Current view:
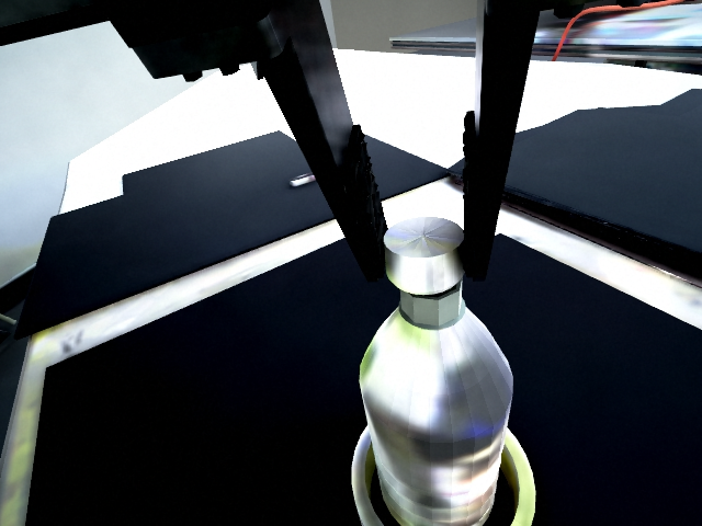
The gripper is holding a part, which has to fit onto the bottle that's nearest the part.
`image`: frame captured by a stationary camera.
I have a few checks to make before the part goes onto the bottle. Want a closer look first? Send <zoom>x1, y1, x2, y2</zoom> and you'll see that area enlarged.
<zoom>380, 210, 500, 330</zoom>
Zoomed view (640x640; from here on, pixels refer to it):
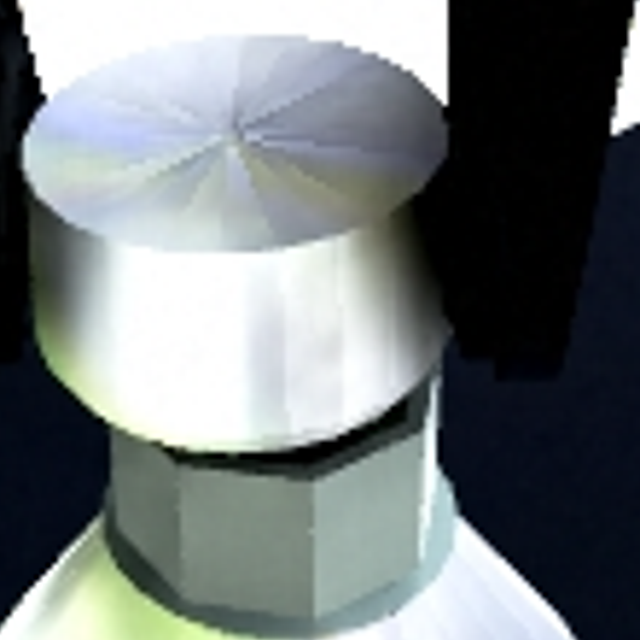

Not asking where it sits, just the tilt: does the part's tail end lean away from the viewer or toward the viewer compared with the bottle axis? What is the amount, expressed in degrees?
1.1° away
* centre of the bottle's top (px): (271,372)
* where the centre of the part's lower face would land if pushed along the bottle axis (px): (242,358)

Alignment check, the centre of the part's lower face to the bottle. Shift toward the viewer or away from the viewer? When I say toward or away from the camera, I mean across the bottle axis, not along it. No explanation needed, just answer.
toward
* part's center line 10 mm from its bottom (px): (235,215)
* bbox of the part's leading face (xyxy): [46, 223, 447, 462]

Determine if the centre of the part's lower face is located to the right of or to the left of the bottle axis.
left

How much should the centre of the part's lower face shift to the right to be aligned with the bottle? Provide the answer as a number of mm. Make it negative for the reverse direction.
2
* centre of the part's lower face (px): (242,334)
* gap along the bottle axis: 2 mm
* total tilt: 1.5°
